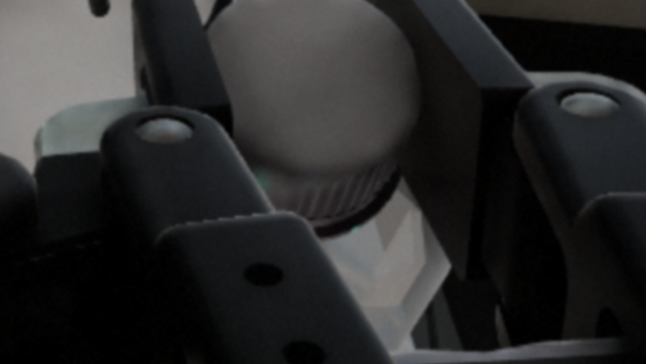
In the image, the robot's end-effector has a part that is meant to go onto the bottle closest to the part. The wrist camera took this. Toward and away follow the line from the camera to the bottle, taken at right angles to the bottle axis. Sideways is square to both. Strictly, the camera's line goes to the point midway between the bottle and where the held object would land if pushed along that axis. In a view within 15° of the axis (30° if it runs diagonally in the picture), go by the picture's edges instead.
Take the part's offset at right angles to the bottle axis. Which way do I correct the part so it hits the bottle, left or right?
right

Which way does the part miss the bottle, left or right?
left

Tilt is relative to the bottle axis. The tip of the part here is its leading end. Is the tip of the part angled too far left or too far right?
Too far right

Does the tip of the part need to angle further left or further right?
Further left

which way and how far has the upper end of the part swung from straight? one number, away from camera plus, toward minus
-18.6°

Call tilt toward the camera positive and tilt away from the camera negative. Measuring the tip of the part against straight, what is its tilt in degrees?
-18.6°

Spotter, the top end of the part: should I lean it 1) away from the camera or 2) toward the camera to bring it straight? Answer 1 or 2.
1

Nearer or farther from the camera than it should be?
farther

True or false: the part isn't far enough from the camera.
False
